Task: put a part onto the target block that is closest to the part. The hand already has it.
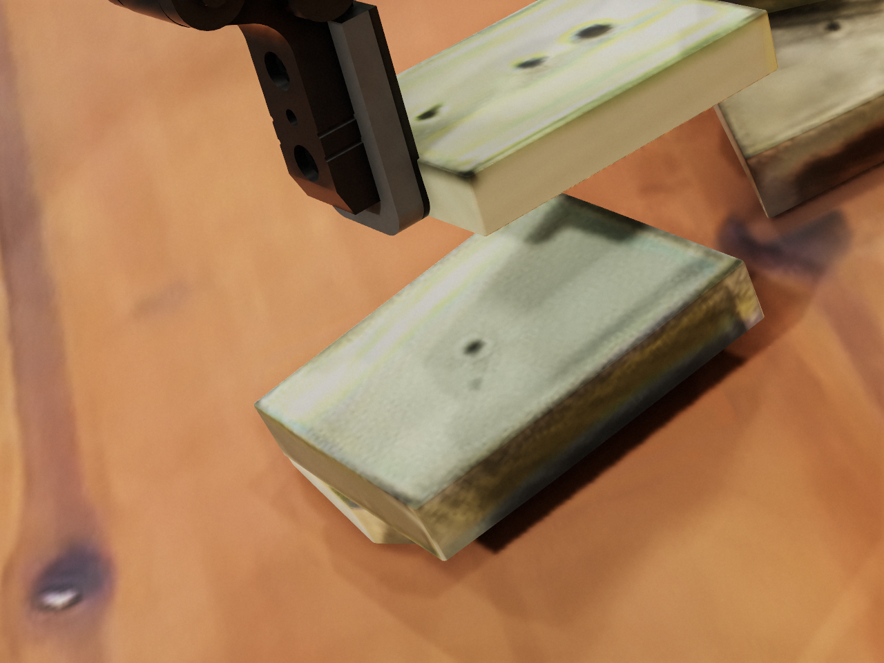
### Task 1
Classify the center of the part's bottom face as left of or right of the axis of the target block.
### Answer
Right
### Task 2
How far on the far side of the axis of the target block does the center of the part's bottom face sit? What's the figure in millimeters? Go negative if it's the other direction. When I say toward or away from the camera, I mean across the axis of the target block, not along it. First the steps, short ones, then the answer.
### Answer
Lower end at (550, 122), target block at (491, 334)
Gap along the axis ≈ 21.5 mm
Pushed straight on, it lands at (586, 213)
Its miss has a component of 72.0 px away from the camera
Scale that way ≈ 3.71 px/mm
Offset = 72.0 / 3.71 = 19.4 mm
Final answer: 19.4
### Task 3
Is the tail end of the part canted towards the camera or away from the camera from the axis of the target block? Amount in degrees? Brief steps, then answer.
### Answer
If it were straight, the part would be seen about 54° from end-on
It's seen about 66° from end-on
Its tail end leans 66 - 54 = 12° away from the camera, so its lower end points towards the camera
Final answer: Away, 12 degrees
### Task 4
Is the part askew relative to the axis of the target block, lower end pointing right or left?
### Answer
Left
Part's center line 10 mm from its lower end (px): (537, 69)
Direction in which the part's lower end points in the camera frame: [0.25, 0.84, 0.49]
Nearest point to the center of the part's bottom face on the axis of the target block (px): (448, 245)
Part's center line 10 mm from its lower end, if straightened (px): (532, 78)
